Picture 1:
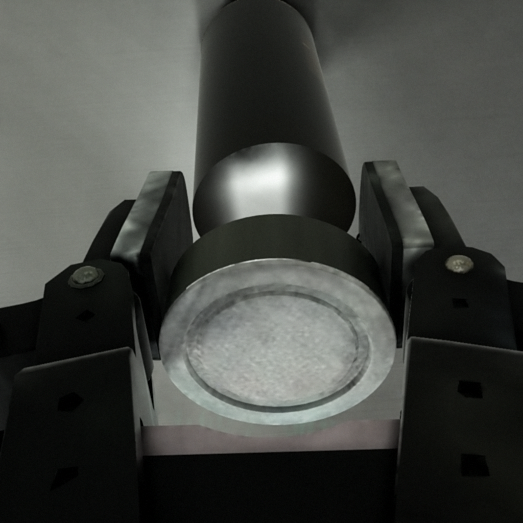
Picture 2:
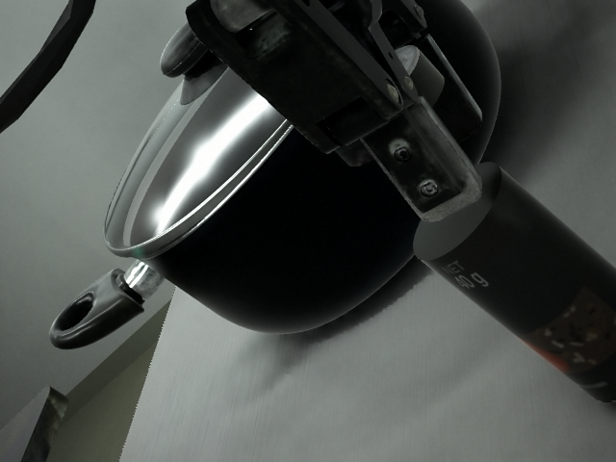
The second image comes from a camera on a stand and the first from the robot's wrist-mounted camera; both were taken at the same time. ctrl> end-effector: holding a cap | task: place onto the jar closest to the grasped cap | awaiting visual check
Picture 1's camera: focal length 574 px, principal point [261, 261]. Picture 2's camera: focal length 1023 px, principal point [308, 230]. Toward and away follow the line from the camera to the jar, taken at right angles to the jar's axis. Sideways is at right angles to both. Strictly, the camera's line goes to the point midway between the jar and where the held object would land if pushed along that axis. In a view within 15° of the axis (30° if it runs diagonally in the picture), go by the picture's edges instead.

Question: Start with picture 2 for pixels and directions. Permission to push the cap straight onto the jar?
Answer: No. Tilt the cap's back end 6° down in the image, pivoting on its leading end. Shift the cap 9.4 mm down in the image and 2.2 mm away from the camera. Then push it straight on.
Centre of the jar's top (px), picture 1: [274, 213]
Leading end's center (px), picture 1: [276, 303]
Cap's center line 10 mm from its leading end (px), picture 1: [276, 342]
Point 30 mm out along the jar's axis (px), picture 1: [284, 305]
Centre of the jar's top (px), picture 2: [455, 210]
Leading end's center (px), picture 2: [394, 119]
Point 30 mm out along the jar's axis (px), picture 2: [390, 155]
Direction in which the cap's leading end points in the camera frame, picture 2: [0.68, 0.66, 0.32]
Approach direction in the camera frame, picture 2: [0.75, 0.58, 0.32]
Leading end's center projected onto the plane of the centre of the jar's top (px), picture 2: [476, 190]
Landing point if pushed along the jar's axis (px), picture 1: [265, 182]

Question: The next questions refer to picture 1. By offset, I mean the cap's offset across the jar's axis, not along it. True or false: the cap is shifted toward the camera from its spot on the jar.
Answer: True

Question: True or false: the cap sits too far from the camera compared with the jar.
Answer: False

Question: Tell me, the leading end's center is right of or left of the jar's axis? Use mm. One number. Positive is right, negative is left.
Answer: -1.5

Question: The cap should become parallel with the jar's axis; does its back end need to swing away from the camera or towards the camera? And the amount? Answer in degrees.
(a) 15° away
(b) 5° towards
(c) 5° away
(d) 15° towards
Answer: c

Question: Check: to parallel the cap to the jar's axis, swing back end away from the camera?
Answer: Yes
